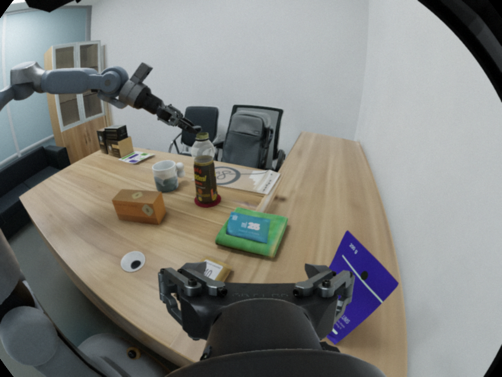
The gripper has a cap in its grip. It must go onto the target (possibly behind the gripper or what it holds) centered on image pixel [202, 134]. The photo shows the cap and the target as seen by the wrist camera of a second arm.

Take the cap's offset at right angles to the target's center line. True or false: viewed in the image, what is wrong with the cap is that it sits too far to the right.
False
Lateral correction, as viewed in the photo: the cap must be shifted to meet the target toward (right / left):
Right
